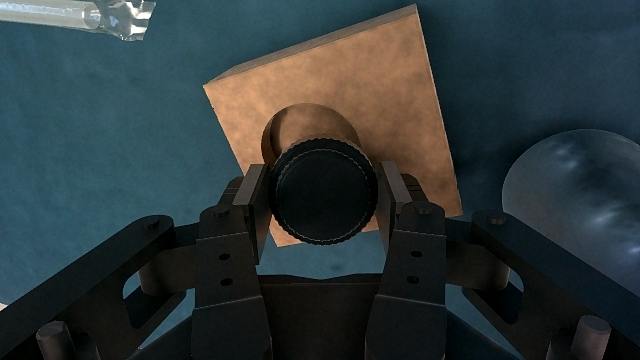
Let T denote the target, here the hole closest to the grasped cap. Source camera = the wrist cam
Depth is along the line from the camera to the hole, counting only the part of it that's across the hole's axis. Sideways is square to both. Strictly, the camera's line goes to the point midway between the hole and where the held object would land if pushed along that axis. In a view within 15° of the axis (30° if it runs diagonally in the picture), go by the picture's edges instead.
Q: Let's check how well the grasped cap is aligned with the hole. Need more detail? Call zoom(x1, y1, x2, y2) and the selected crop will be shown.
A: zoom(200, 70, 410, 280)
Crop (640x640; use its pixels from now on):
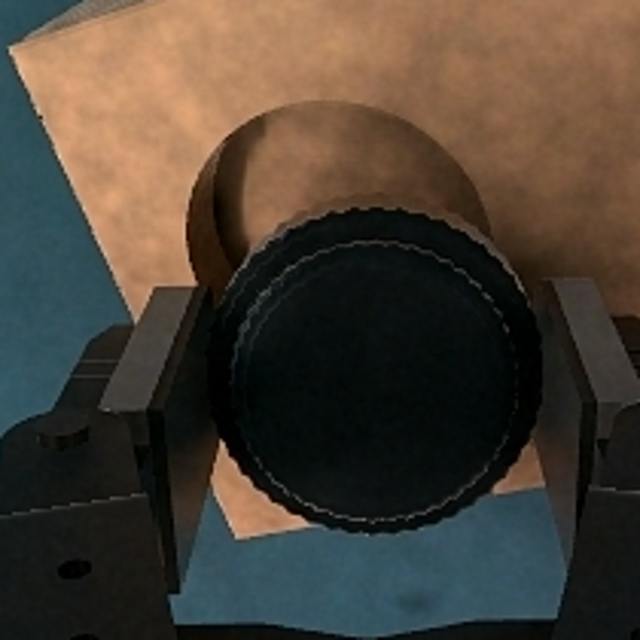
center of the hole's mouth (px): (336, 252)
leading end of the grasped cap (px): (375, 347)
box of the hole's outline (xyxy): [186, 100, 494, 387]
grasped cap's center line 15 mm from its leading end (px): (375, 378)
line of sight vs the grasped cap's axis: 14 degrees
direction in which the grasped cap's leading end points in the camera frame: [0.01, -0.24, 0.97]
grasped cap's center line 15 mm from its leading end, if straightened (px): (352, 405)
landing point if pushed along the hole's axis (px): (387, 317)
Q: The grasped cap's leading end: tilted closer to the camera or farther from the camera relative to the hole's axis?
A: farther
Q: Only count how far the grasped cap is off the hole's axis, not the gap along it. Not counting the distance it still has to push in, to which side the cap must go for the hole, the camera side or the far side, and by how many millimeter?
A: To the camera side, 6.0 mm.
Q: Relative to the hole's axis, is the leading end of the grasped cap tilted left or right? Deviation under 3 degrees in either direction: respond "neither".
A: left
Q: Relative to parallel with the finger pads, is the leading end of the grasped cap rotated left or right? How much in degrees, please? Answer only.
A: 0 degrees
